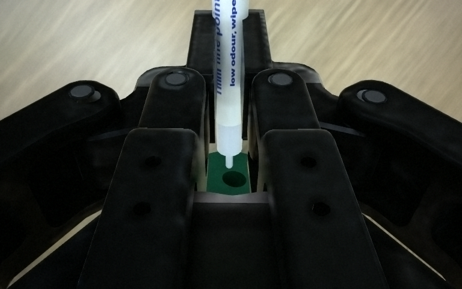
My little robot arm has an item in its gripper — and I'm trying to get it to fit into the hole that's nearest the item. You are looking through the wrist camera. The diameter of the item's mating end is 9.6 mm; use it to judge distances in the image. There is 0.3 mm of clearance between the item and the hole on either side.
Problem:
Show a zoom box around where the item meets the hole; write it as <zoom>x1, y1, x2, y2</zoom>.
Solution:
<zoom>160, 120, 300, 260</zoom>
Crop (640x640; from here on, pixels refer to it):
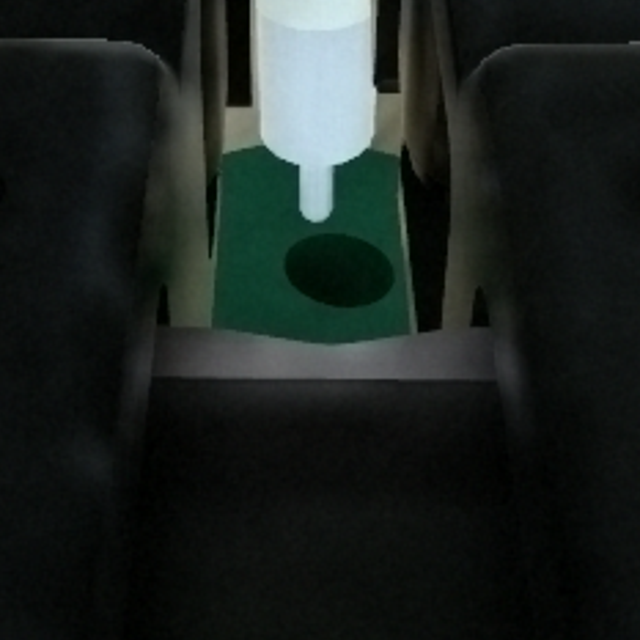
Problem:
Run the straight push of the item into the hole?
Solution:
Not yet. Tilt the item's tail end 7 degrees right and 6 degrees farther from the camera, pivoting on its leading end. Shift the item 2.9 mm right and 2.0 mm farther from the camera. Then slide it straight in.
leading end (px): (316,217)
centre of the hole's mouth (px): (339,269)
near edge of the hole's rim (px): (333,306)
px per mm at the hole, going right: 10.9
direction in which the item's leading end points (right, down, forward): [-0.01, 0.76, 0.65]
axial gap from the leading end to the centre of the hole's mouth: 7.1 mm
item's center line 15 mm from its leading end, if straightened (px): (340,79)
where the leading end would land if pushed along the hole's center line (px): (305,278)
